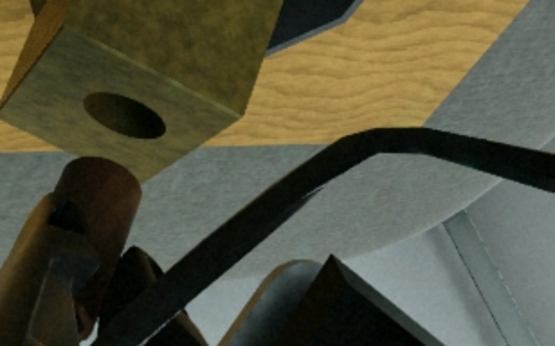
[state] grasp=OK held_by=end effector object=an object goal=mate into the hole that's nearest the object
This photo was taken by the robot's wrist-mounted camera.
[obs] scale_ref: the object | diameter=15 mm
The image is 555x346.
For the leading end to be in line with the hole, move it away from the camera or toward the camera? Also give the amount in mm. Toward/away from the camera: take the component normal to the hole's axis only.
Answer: Away, 5.4 mm
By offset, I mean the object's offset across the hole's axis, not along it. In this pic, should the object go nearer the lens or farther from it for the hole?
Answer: Farther
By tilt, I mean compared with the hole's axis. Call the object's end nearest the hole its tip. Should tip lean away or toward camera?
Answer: toward
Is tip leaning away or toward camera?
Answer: away
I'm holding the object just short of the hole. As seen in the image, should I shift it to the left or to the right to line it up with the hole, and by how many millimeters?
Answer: To the left, 0.8 mm
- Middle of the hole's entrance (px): [124, 116]
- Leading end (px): [102, 186]
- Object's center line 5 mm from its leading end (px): [94, 206]
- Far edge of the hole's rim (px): [118, 132]
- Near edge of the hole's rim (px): [131, 98]
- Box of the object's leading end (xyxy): [62, 155, 142, 215]
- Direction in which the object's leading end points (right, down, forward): [0.28, -0.74, 0.61]
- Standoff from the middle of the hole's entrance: 16.6 mm
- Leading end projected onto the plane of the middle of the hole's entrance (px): [132, 106]
